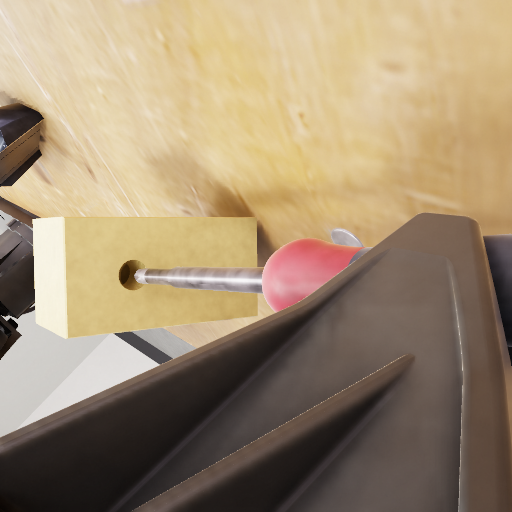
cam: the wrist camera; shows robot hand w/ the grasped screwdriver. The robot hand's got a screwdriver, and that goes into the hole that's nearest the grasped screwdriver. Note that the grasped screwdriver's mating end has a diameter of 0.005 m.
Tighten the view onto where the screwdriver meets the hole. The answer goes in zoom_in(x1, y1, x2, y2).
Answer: zoom_in(90, 200, 190, 300)
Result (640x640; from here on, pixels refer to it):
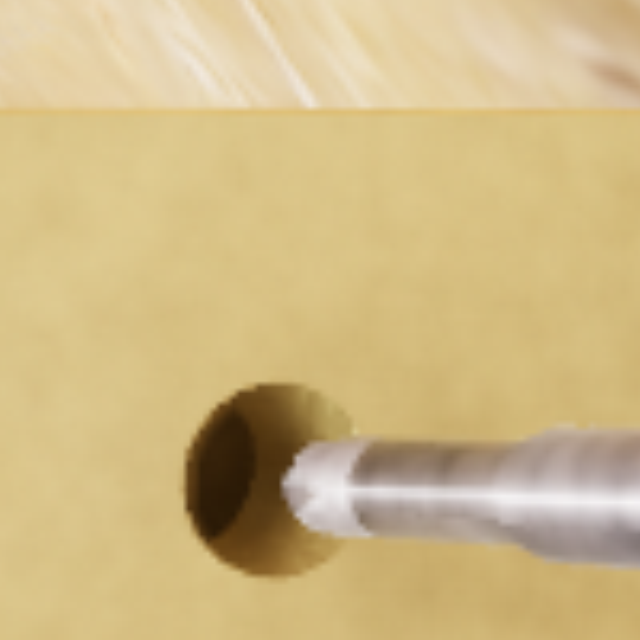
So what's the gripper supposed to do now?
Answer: Tilt the screwdriver's tail end 3° toward the bottom of the picture and 3° to the near side, pivoting on its leading end. Shift the screwdriver 3 mm to the far side. Then slide it straight in.
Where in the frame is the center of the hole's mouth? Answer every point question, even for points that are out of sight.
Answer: (277, 480)
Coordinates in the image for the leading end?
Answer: (293, 484)
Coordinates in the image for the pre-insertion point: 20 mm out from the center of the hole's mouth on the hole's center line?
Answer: (433, 504)
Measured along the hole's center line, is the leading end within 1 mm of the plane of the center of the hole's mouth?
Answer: No
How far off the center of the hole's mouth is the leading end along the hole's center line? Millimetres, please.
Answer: 9 mm
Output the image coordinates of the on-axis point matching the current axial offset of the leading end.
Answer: (342, 490)
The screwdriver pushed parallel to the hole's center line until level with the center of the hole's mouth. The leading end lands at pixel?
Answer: (229, 474)
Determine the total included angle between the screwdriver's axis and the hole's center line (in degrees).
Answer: 4°
